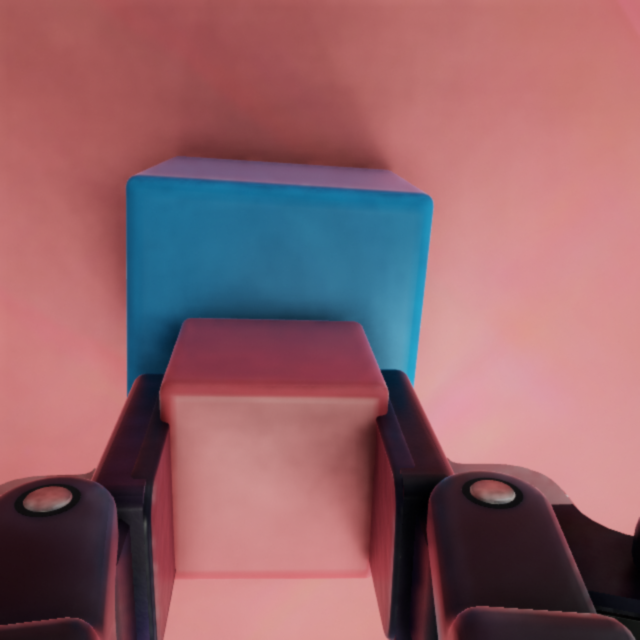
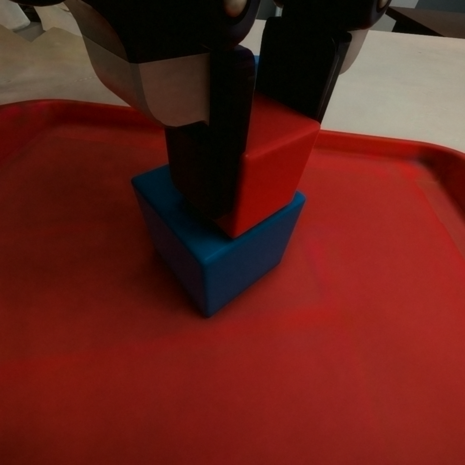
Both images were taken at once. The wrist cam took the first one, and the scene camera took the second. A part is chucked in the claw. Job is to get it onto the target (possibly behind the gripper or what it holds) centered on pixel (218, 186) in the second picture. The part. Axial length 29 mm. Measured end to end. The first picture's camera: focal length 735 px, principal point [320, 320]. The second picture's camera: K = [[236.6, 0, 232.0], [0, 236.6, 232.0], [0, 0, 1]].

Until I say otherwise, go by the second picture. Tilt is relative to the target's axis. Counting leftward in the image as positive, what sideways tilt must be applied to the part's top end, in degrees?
2.1°

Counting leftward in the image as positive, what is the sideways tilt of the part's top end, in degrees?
-2.1°

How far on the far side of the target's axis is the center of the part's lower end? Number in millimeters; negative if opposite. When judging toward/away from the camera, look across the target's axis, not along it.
-8

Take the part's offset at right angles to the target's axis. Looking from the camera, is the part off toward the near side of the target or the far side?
Near side

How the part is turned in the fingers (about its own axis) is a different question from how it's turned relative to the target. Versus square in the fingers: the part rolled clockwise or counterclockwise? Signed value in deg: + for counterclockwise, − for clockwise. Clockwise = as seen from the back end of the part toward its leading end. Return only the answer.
-1.3

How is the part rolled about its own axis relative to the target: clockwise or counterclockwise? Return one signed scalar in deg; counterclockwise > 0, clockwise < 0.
+1.4
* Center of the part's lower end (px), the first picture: [271, 399]
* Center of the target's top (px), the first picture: [274, 335]
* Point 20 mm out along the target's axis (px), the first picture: [271, 378]
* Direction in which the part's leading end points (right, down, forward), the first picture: [-0.07, -0.30, 0.95]
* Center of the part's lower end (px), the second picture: [236, 196]
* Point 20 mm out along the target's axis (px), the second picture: [218, 137]
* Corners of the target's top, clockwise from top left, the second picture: [128, 176], [227, 138], [308, 196], [203, 264]
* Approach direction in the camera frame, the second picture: [-0.06, 0.63, 0.78]
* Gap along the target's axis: 3 mm
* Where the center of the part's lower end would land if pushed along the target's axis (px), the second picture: [235, 201]
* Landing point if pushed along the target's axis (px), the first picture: [271, 393]

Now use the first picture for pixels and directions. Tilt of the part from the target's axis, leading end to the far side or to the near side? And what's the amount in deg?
1.1° to the near side

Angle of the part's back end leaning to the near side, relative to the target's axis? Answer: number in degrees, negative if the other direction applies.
-1.1
